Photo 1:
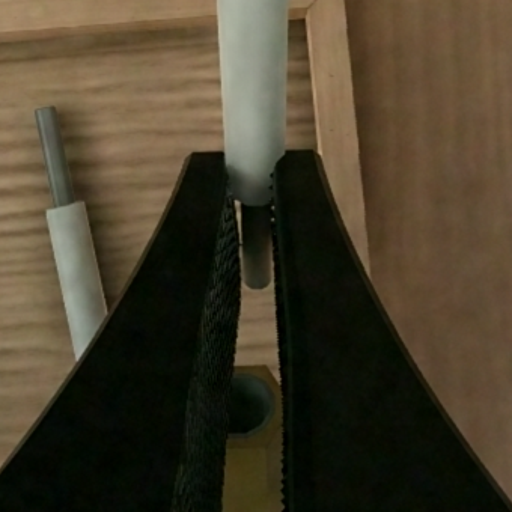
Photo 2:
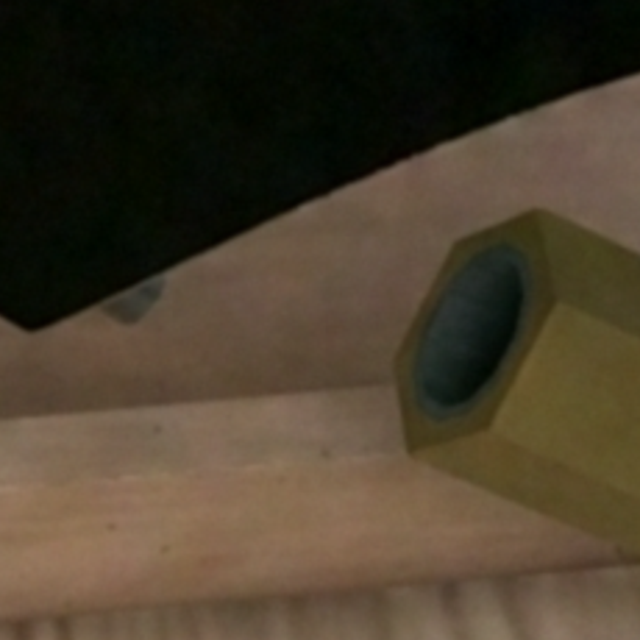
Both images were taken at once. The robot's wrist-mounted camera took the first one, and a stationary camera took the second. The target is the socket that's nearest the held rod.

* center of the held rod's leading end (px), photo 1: (257, 278)
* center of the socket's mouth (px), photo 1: (238, 404)
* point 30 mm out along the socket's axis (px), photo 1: (229, 267)
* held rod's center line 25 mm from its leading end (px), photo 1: (255, 170)
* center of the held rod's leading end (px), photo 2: (143, 295)
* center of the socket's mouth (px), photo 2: (470, 332)
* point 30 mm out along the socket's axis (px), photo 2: (58, 146)
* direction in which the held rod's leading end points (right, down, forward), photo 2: [0.78, 0.43, 0.45]
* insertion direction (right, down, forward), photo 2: [0.87, 0.32, 0.37]
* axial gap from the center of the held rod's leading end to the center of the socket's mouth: 17.7 mm
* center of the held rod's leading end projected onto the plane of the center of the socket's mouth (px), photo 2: (371, 393)
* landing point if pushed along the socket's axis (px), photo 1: (260, 353)
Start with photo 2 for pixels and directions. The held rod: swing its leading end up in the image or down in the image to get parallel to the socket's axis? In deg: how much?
up, 9°
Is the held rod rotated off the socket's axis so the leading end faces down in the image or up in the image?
down
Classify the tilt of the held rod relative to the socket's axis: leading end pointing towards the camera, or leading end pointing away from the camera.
away
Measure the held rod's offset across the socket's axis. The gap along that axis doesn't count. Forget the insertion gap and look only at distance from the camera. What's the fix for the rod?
Move it toward the camera.
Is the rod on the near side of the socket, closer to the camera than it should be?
No
